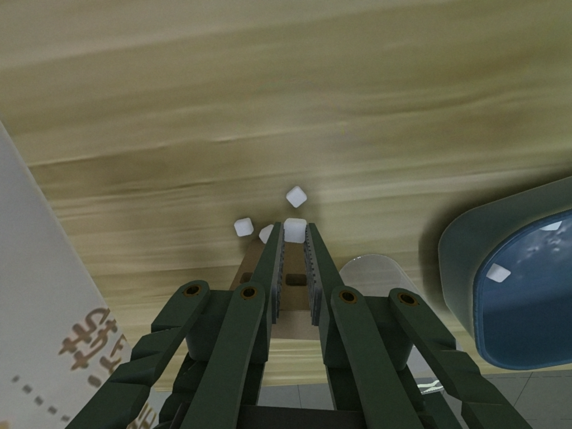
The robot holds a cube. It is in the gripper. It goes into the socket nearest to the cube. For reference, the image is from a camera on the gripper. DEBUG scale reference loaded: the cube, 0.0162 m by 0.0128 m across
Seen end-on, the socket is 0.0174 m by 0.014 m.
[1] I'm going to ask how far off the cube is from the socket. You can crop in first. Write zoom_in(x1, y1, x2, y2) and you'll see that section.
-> zoom_in(250, 210, 350, 310)
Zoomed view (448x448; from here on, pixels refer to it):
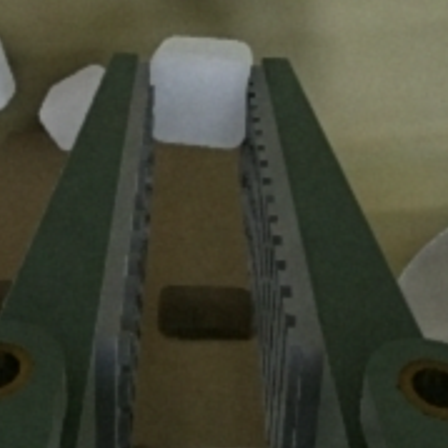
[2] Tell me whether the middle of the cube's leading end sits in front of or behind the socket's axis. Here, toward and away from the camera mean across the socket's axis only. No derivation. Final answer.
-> Behind
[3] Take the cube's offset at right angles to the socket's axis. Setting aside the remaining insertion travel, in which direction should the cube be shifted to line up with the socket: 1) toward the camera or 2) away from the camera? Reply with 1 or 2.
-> 1
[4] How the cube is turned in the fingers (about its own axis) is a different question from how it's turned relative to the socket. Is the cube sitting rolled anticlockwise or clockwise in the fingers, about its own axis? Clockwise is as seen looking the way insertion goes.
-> Clockwise
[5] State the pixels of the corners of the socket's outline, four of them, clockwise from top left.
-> (159, 284), (252, 287), (258, 341), (156, 338)
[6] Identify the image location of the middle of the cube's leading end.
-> (199, 134)
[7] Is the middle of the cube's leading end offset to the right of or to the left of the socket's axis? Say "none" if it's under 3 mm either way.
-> none
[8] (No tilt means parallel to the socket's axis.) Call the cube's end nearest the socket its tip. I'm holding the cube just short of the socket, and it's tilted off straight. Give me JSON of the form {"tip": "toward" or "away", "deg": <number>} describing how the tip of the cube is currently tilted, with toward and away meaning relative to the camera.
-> {"tip": "toward", "deg": 4}
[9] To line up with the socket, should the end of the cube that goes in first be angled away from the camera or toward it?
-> away
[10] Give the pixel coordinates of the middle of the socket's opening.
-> (206, 311)
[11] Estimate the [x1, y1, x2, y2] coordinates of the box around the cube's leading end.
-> [147, 116, 248, 154]
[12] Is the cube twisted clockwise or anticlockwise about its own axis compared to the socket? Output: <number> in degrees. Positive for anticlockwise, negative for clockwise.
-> -9
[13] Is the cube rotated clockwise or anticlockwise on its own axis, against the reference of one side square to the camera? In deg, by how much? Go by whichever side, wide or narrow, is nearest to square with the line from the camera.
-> 8° clockwise
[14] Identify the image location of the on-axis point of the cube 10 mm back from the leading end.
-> (201, 80)
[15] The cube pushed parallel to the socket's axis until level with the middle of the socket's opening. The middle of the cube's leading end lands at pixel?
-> (195, 285)
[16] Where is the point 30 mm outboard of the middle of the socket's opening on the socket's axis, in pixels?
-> (211, 164)
